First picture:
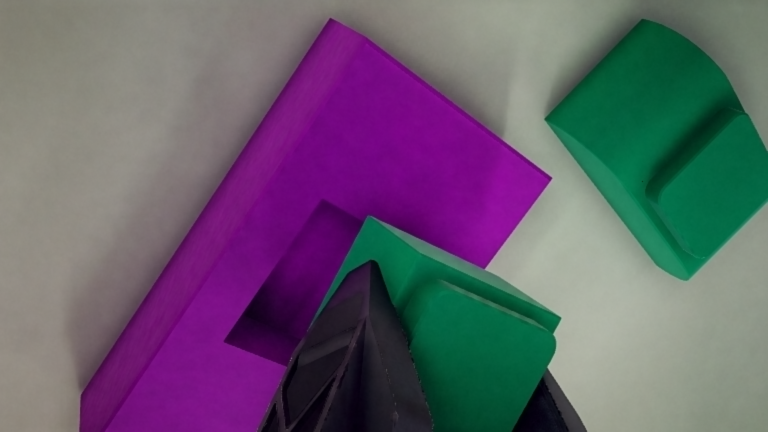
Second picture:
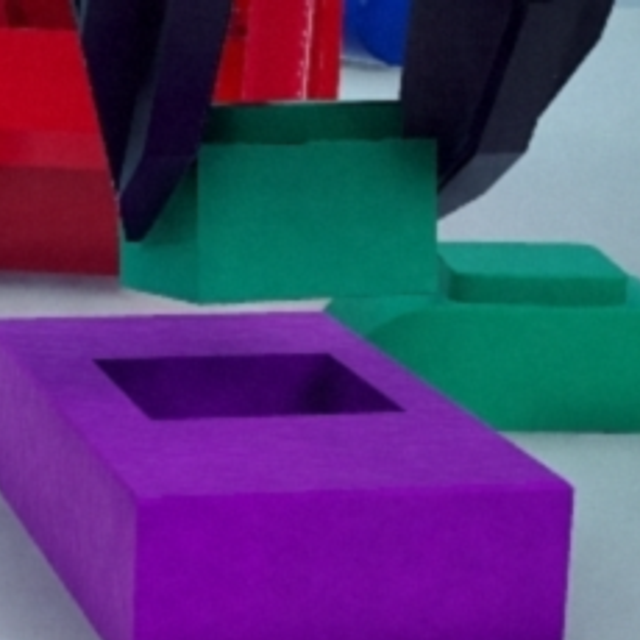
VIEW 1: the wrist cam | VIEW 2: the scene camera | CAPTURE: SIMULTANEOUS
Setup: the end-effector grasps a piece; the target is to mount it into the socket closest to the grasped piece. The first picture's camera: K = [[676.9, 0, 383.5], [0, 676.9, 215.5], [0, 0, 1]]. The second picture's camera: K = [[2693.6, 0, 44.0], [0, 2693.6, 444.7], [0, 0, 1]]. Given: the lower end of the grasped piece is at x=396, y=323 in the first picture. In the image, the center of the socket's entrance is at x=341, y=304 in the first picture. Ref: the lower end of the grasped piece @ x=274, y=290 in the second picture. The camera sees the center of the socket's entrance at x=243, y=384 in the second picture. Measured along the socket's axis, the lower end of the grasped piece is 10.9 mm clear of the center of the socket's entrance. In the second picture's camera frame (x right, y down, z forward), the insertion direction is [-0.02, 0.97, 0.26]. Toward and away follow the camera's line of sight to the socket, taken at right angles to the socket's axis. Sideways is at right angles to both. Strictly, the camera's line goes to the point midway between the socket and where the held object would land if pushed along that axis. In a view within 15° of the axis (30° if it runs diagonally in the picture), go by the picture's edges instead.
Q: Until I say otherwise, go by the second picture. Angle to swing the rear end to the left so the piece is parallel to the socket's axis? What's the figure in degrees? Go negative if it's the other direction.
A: -3
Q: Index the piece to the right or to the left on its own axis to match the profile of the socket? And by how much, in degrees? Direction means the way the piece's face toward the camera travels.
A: Left, 4°
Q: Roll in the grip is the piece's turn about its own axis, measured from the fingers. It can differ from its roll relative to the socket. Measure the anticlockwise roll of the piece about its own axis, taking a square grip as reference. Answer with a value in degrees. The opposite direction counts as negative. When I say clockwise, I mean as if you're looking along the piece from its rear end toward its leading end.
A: 5
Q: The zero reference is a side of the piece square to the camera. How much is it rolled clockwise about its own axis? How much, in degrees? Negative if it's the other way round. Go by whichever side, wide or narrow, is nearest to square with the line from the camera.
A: -21
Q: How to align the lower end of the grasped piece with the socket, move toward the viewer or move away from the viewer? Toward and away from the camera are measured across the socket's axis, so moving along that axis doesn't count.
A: Toward
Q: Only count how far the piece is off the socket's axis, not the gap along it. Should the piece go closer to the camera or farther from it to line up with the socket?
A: Closer
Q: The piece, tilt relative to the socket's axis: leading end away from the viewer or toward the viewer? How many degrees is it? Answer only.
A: Toward, 7°
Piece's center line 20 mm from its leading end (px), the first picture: x=452, y=379
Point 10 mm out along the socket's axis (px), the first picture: x=358, y=333
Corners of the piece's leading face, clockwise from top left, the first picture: x=367, y=214, x=498, y=276, x=421, y=418, x=282, y=376
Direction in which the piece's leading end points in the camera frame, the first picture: [-0.41, -0.29, 0.86]
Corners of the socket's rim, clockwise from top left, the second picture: x=91, y=359, x=327, y=352, x=407, y=412, x=150, y=420
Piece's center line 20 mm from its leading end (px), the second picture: x=271, y=129
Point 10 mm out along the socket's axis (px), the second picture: x=247, y=306
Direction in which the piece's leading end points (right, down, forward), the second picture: [0.03, 0.99, 0.14]
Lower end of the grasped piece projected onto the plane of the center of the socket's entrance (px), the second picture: x=270, y=374
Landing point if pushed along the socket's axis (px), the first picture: x=375, y=293
